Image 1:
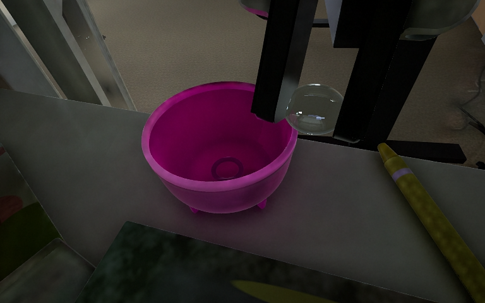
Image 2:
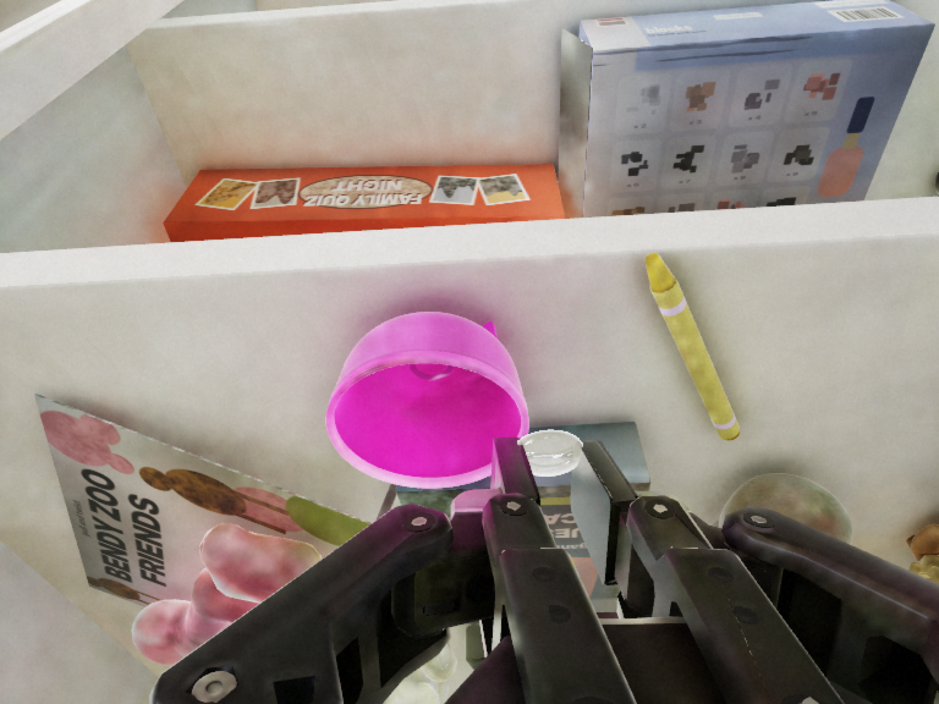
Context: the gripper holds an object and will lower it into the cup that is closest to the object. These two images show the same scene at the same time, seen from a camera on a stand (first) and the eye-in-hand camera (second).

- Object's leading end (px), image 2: [547, 442]
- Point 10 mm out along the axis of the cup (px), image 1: [215, 101]
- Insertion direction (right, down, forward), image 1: [0.07, 0.68, 0.73]
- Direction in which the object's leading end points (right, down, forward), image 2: [-0.02, -0.81, 0.59]

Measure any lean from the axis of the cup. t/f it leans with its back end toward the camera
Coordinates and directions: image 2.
false

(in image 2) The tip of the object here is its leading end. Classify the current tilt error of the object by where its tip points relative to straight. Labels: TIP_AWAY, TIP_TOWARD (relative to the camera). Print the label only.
TIP_TOWARD
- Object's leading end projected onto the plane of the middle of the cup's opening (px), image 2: [544, 419]
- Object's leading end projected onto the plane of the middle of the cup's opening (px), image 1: [310, 133]
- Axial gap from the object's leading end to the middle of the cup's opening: 0.83 cm
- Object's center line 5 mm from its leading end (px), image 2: [548, 459]
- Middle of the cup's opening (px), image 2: [428, 430]

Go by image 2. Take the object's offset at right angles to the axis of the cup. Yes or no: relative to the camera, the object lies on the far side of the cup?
No

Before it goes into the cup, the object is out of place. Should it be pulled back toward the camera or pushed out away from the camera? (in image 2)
Pushed out
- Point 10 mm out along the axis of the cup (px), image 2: [426, 458]
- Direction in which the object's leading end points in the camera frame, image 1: [0.13, 0.53, 0.84]
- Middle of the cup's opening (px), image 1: [219, 123]
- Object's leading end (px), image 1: [313, 114]

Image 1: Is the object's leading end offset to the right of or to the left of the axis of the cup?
Right

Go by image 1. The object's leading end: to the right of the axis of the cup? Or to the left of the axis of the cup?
Right

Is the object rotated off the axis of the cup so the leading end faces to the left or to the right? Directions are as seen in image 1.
Right

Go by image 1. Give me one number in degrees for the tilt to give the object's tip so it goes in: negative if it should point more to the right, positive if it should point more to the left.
+2.7°

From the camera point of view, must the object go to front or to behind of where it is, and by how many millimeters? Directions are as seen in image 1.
To behind, 6.7 mm

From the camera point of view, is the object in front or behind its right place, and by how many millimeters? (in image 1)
In front, 6.7 mm
